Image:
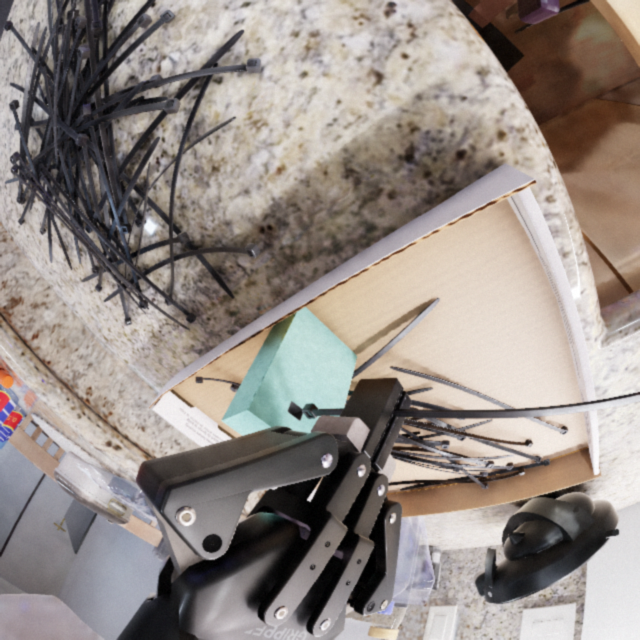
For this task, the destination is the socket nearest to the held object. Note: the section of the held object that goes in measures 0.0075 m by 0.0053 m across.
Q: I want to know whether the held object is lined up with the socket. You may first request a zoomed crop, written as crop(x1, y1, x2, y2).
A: crop(260, 370, 360, 470)
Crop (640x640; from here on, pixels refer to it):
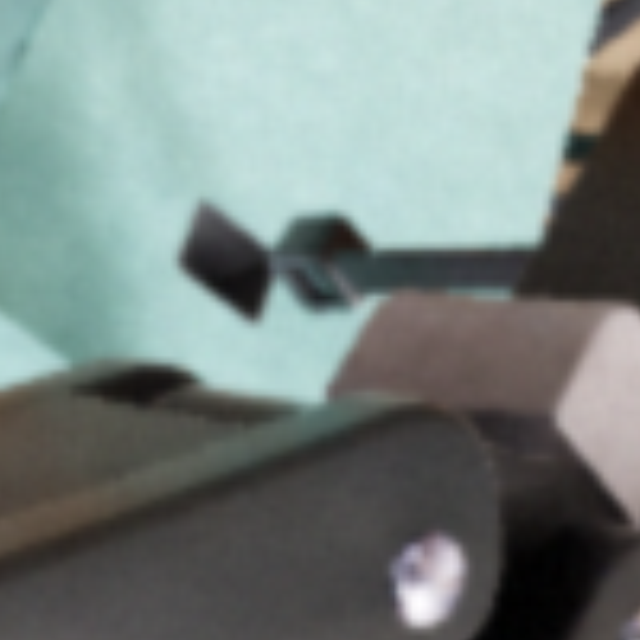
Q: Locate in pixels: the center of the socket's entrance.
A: (229, 262)
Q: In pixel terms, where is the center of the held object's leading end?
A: (295, 264)
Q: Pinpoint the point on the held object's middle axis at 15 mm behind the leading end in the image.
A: (422, 266)
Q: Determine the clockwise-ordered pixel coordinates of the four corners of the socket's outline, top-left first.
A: (203, 201), (278, 258), (255, 323), (177, 265)
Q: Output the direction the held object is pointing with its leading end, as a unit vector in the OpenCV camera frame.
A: [-0.71, 0.19, 0.68]
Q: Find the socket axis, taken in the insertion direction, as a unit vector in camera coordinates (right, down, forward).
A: [-0.68, 0.42, 0.60]
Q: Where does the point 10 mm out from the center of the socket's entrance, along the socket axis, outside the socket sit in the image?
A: (303, 235)
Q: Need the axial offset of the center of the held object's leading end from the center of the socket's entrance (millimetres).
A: 8.2
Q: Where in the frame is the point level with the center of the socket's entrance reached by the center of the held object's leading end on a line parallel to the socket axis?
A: (234, 285)
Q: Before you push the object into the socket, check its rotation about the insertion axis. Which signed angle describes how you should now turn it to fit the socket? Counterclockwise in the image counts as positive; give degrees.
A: +9°
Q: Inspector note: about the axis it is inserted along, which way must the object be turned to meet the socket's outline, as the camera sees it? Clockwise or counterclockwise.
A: counterclockwise
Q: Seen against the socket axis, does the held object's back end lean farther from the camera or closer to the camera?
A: Closer
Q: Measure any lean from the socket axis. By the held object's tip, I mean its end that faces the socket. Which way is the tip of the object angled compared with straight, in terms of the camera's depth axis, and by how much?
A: Away from the camera, 3°
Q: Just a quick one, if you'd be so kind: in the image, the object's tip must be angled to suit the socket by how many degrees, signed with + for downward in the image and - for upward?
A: +14°
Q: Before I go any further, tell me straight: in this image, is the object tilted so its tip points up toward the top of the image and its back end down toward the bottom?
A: Yes
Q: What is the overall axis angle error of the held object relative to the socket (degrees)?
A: 14
